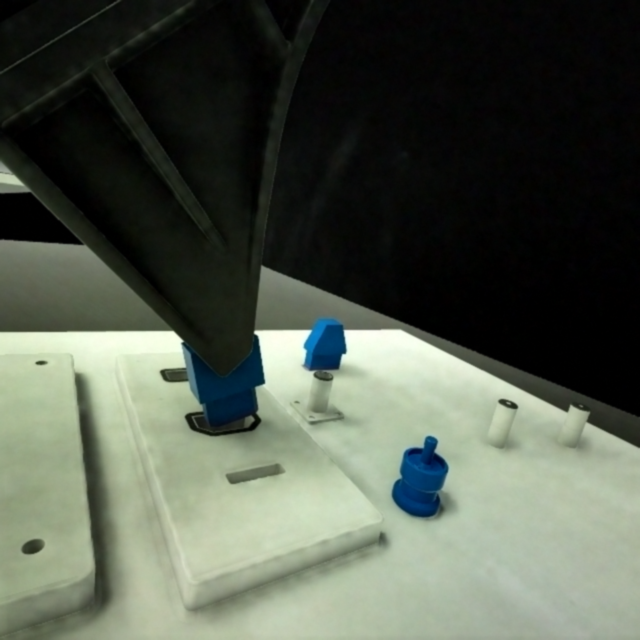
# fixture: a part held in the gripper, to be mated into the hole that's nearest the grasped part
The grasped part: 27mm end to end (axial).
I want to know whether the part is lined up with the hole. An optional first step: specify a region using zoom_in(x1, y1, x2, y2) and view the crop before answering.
zoom_in(180, 350, 300, 470)
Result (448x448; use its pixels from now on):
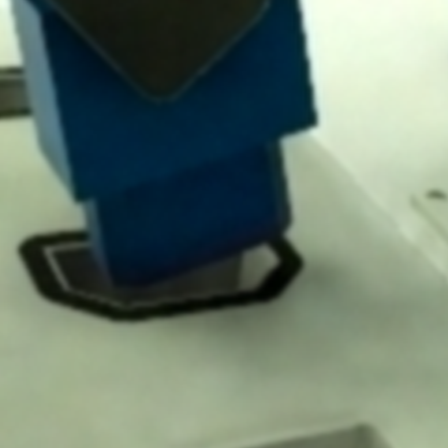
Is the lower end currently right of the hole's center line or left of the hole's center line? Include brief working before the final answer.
Lower end at x=197, y=244, hole at x=169, y=265
Gap along the axis ≈ 2.9 mm
Pushed straight in, it lands at x=193, y=273
Its miss has a component of 25.0 px right
Scale that way ≈ 11.55 px/mm
Offset = 25.0 / 11.55 = 2.2 mm
=> Right
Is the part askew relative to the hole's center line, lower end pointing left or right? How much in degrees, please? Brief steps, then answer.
Lower end at x=197, y=244
10 mm back along its center line: x=179, y=141
If it were straight, that would be at x=212, y=140
The difference has a component of 31.7 px left
At about 11.88 px/mm, that's 31.7 / 11.88 = 2.7 mm
Its top leans asin(2.7 / 10) = 16° that way, so its lower end points right
=> Right, 16°
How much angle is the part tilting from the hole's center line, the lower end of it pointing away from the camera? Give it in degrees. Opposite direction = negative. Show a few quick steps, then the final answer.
If it were straight, the part would be seen about 61° from end-on
It's seen about 62° from end-on
Its top leans 62 - 61 = 1° farther from the camera, so its lower end points closer to the camera
=> -1
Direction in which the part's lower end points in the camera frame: [0.09, 0.95, 0.30]
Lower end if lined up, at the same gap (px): x=173, y=235
